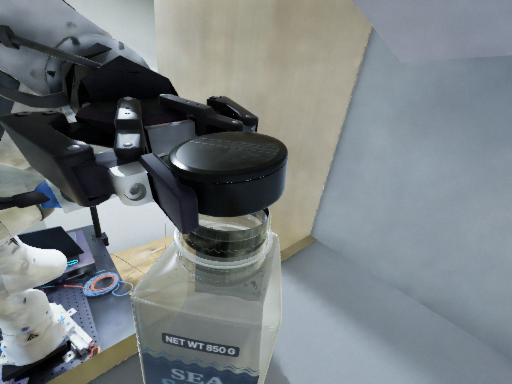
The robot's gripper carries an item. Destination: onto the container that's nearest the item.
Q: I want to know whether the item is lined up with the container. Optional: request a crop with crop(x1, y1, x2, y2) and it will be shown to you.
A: crop(120, 80, 330, 290)
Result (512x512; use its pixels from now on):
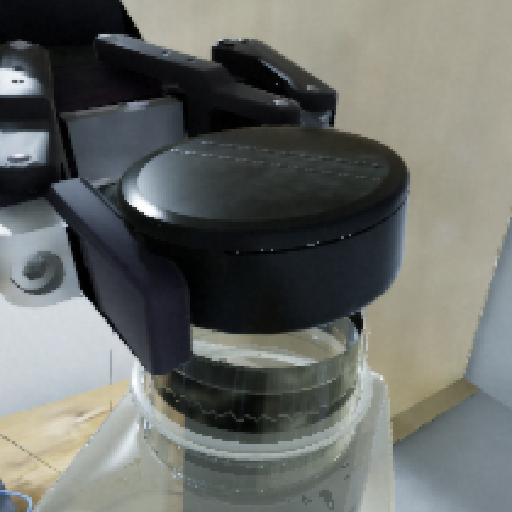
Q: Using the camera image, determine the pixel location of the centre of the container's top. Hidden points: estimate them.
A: (262, 308)
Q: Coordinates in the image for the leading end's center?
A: (274, 251)
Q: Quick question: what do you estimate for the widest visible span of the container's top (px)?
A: 223 px
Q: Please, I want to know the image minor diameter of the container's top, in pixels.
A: 105 px
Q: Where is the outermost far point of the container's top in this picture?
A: (267, 266)
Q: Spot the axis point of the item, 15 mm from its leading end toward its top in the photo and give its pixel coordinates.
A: (268, 186)
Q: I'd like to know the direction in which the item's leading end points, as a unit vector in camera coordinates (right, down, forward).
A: [0.01, 0.83, 0.56]
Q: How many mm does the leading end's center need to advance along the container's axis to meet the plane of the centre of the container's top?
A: 14 mm
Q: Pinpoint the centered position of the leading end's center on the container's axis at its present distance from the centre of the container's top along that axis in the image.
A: (268, 251)
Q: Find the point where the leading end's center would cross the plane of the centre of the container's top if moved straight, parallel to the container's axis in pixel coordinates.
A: (269, 307)
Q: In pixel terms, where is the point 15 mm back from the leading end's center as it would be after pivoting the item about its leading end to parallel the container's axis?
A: (281, 182)
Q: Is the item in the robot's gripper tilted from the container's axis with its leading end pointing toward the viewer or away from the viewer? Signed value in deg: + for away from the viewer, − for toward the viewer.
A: 10
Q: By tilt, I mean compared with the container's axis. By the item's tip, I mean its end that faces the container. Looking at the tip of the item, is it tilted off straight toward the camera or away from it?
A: Away
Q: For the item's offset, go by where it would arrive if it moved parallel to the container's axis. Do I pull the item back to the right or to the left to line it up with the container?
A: left
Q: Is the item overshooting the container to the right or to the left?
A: right
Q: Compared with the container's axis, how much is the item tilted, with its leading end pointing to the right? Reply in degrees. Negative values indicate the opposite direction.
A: 10
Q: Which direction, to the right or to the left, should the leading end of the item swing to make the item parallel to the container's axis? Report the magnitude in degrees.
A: Left, 10 degrees
